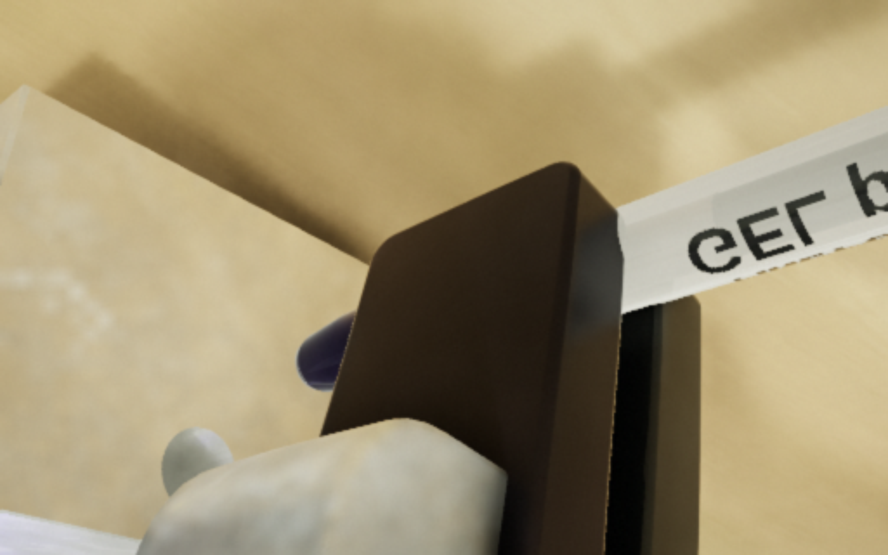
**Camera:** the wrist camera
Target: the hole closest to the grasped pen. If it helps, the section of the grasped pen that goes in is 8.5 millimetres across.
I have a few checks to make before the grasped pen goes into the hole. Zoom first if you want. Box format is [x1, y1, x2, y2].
[30, 135, 450, 555]
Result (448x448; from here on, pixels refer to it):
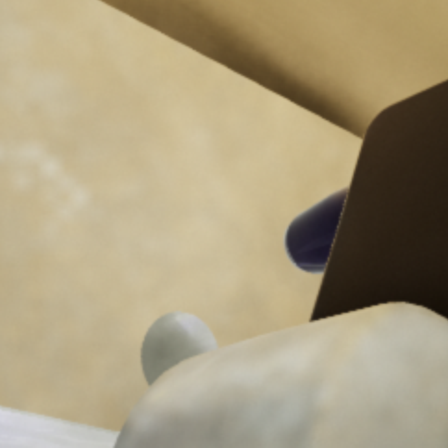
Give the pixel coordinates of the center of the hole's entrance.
(181, 358)
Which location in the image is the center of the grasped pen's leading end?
(299, 247)
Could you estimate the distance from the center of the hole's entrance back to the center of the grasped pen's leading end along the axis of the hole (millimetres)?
27.3 mm
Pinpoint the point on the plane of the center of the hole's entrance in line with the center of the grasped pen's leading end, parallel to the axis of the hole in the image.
(137, 303)
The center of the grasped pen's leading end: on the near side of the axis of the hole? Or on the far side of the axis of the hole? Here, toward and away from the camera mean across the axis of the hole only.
near side
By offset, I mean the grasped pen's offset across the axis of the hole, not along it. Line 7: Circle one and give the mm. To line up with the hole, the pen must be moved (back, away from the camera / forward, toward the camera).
Back, away from the camera, 3.6 mm
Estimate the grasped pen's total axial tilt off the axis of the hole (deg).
1°
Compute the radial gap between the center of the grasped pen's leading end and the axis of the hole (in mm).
8.2 mm
